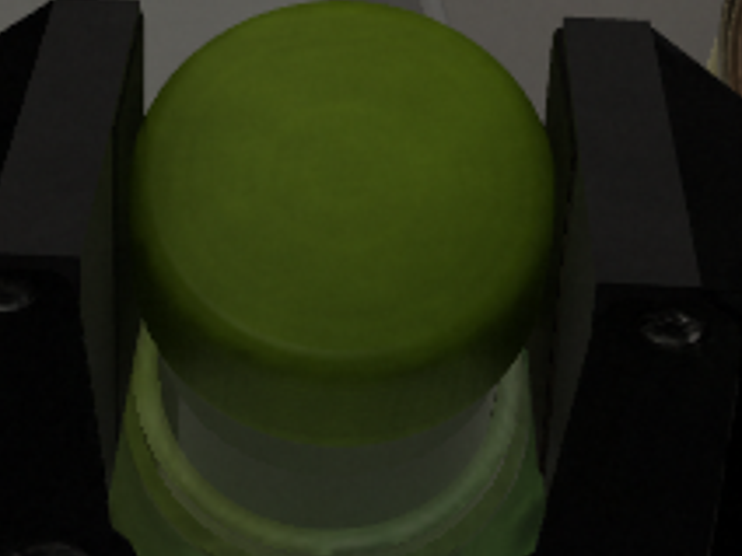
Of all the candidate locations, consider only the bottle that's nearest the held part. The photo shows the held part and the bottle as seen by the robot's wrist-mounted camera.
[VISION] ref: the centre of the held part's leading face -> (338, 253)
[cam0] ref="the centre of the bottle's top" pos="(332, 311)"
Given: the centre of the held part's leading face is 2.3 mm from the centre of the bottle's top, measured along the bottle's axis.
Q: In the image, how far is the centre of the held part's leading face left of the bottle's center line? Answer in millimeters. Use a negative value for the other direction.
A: -0.1
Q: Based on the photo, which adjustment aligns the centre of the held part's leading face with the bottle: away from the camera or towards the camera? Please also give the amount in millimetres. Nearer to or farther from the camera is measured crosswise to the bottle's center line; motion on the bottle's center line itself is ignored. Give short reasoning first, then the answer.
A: Bottom at (338, 253), bottle at (332, 311)
Gap along the axis ≈ 2.3 mm
Pushed straight on, it lands at (337, 267)
Its miss has a component of 43.6 px away from the camera
Scale that way ≈ 12.38 px/mm
Offset = 43.6 / 12.38 = 3.5 mm
So: 3.5 mm towards
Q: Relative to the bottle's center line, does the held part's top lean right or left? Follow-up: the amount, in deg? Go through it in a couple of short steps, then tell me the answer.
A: Bottom at (338, 253)
10 mm back along its center line: (341, 190)
If it were straight, that would be at (343, 188)
The difference has a component of 1.4 px left
At about 14.63 px/mm, that's 1.4 / 14.63 = 0.1 mm
Its top leans asin(0.1 / 10) = 1° that way, so its bottom points right
So: 1 degree left
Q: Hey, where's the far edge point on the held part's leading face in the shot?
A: (352, 73)
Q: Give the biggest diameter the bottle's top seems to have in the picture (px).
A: 356
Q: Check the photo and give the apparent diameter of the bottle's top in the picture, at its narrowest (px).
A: 321
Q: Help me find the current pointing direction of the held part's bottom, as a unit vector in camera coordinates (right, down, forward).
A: [0.03, 0.43, 0.90]
